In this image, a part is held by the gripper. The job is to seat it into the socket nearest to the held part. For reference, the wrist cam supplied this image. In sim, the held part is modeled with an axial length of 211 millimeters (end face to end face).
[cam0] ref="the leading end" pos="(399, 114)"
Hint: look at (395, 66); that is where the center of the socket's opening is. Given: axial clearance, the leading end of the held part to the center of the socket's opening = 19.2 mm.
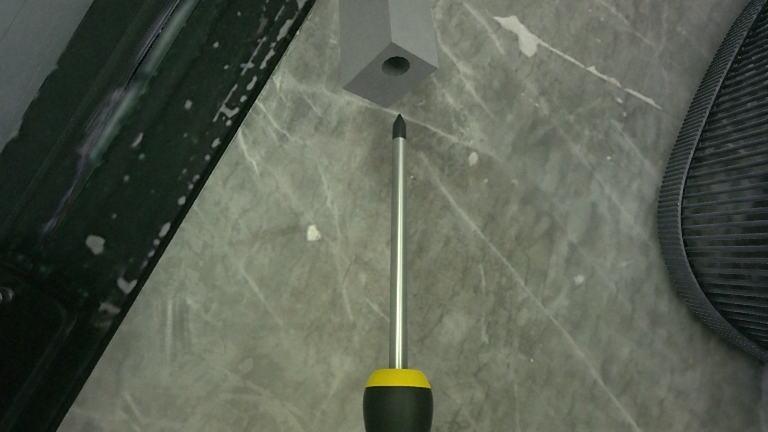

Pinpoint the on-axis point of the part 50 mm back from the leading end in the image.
(399, 222)
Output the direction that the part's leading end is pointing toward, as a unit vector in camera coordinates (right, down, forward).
[0.02, -0.90, 0.44]
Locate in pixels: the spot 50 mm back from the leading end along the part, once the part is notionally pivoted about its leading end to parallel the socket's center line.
(409, 226)
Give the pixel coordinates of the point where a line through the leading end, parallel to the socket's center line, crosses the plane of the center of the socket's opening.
(396, 77)
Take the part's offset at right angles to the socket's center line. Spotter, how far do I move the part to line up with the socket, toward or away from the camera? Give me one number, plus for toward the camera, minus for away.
+6.7 mm
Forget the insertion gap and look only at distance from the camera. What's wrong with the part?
Too far from the camera.
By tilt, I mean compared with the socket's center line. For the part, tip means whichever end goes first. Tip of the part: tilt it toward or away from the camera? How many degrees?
Toward, 5°
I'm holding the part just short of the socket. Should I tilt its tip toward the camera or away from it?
Toward the camera.
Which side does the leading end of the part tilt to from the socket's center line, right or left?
right
